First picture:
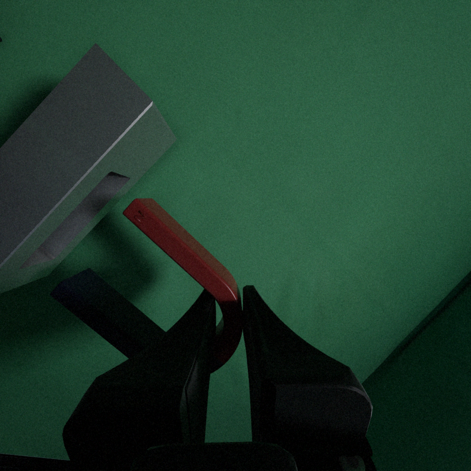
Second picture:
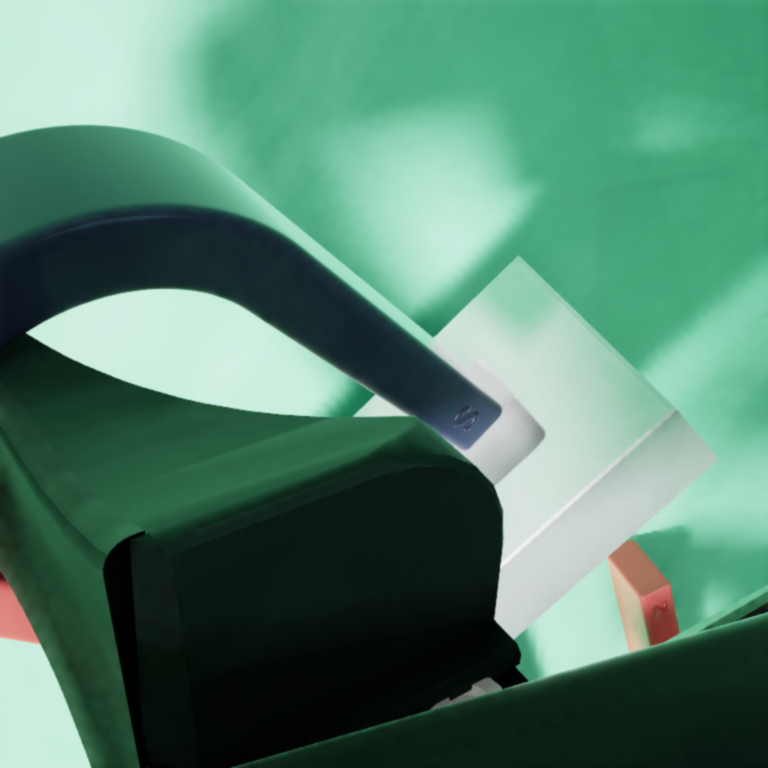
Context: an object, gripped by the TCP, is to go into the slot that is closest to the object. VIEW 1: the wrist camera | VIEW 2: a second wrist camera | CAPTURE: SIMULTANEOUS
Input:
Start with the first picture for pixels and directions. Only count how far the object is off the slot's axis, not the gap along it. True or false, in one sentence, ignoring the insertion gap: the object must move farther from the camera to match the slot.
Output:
True, it must move farther from the camera.

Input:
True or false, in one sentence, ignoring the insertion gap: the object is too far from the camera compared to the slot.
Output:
False, it is not too far from the camera.
